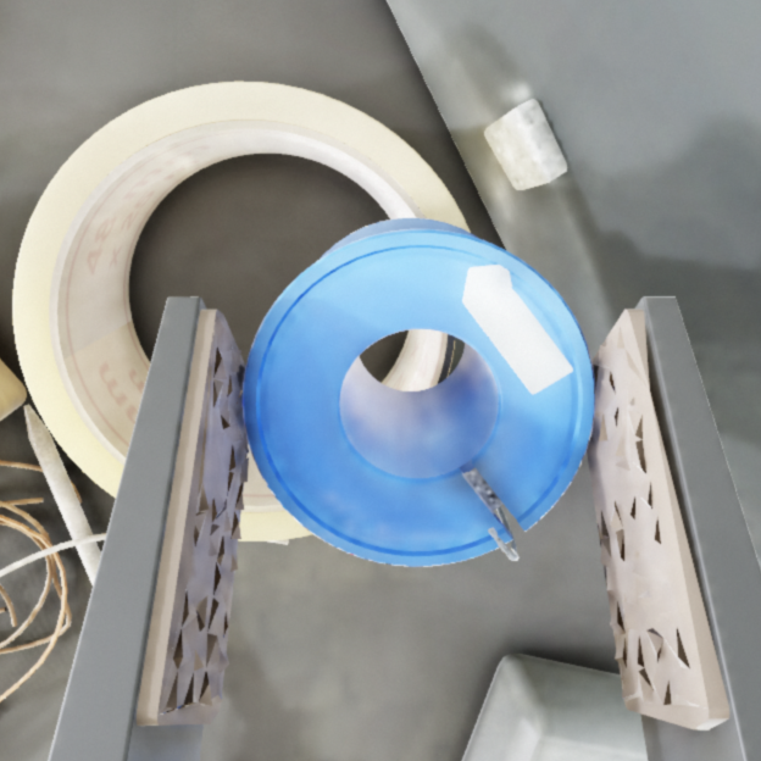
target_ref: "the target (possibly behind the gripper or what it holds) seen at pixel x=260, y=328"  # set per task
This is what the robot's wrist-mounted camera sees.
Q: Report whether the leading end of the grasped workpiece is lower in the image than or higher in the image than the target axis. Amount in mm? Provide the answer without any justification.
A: Lower, 2.1 mm
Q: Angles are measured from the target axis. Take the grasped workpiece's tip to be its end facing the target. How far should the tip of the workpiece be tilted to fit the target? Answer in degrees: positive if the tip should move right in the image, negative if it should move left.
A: -6.4°
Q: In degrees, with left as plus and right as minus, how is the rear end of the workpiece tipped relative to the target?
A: +6.4°
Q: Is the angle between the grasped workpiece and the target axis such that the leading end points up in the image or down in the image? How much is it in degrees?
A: Up, 1.3°
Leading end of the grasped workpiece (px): [410, 339]
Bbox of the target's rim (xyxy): [58, 129, 446, 504]
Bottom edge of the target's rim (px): [268, 505]
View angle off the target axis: 11.5°
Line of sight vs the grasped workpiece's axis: 12.9°
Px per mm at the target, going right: 4.9
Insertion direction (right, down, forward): [-0.12, -0.20, 0.97]
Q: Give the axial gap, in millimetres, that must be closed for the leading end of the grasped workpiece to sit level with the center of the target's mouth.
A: Can't tell exactly when looking along the axis: probably 0 to 14 mm. A look from the side would help.
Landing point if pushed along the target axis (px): [407, 334]
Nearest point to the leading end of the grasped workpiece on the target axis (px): [258, 332]
